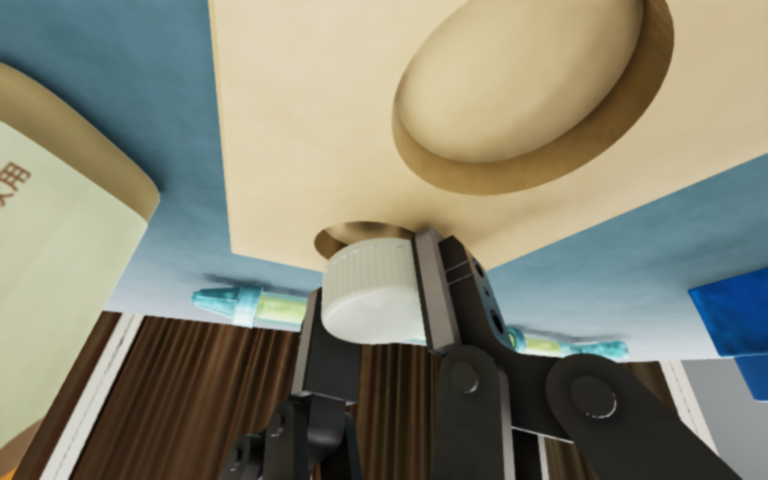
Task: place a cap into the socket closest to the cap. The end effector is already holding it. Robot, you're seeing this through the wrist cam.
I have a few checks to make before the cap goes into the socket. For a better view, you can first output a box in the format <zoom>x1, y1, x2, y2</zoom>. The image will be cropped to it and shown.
<zoom>270, 130, 530, 390</zoom>
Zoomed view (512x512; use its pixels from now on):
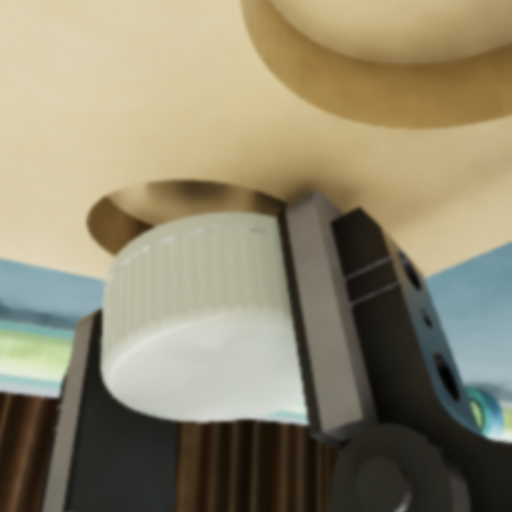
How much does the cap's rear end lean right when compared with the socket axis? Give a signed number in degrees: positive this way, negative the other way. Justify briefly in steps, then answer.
Leading end at (218, 283)
10 mm back along its center line: (223, 332)
If it were straight, that would be at (214, 337)
The difference has a component of 7.8 px right
At about 5.7 px/mm, that's 7.8 / 5.7 = 1.4 mm
Its rear end leans asin(1.4 / 10) = 8° that way, so its leading end points left
So: 8
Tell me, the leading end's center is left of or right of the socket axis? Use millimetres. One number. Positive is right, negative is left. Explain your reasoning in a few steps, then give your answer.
Leading end at (218, 283), socket at (201, 239)
Gap along the axis ≈ 8.8 mm
Pushed straight in, it lands at (221, 241)
Its miss has a component of 20.3 px right
Scale that way ≈ 5.18 px/mm
Offset = 20.3 / 5.18 = 3.9 mm
So: 3.9
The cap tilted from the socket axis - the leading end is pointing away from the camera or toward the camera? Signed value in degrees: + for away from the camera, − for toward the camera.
13
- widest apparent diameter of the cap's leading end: 224 px
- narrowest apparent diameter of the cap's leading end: 124 px
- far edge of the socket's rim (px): (199, 279)
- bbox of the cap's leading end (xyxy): [105, 210, 329, 337]
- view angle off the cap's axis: 57°
